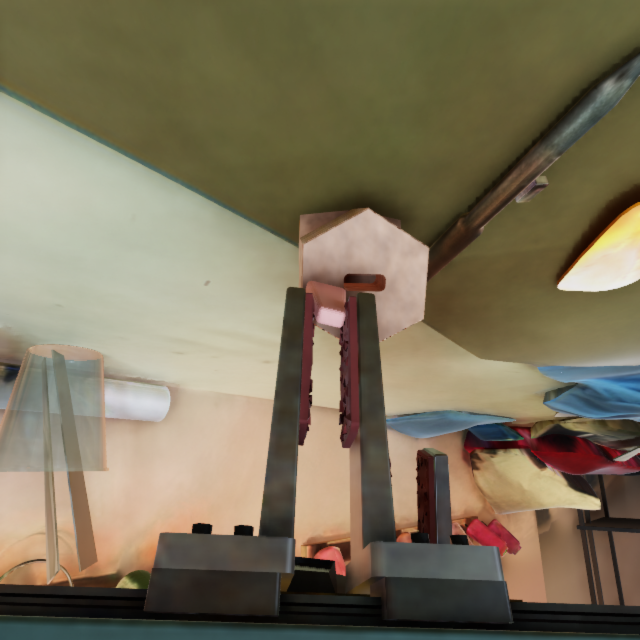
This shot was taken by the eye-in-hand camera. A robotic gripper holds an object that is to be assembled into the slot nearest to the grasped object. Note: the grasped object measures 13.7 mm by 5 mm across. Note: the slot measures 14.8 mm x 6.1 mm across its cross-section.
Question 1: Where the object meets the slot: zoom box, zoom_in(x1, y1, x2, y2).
zoom_in(250, 210, 470, 430)
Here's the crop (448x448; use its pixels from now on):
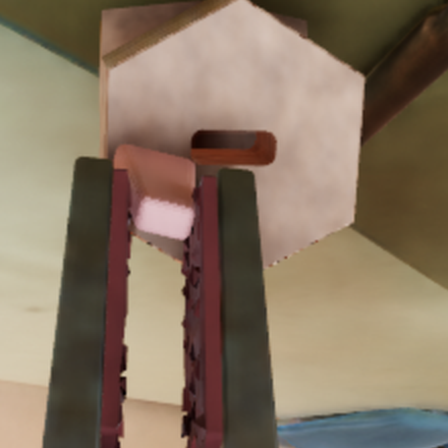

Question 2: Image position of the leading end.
x=153, y=163

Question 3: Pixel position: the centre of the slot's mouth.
x=233, y=147

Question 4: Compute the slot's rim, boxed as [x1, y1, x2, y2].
[190, 129, 276, 166]

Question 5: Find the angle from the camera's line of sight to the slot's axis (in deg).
12 degrees

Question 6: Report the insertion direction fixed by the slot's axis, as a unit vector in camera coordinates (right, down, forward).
[-0.06, -0.21, 0.98]

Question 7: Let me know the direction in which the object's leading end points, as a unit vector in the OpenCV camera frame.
[-0.03, -0.29, 0.96]

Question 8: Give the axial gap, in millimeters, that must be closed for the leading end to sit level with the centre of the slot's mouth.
Can't tell exactly when looking along the axis: about 0 to 15 mm. A look from the side would settle it.

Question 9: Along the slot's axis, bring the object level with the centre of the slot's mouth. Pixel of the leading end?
x=153, y=161

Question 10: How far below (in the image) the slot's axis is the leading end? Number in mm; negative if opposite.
2.3

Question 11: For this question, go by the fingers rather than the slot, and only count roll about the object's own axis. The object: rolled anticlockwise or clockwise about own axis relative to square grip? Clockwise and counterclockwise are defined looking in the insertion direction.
clockwise

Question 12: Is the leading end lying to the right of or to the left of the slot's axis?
left

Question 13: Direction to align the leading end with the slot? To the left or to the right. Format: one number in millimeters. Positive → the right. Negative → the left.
13.9

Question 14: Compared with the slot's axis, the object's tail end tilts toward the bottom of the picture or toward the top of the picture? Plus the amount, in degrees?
down, 4 degrees

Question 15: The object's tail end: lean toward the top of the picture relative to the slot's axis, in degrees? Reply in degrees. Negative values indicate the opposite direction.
-4

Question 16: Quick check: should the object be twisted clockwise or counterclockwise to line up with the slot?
counterclockwise

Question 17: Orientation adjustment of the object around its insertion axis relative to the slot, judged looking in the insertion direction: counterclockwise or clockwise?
counterclockwise
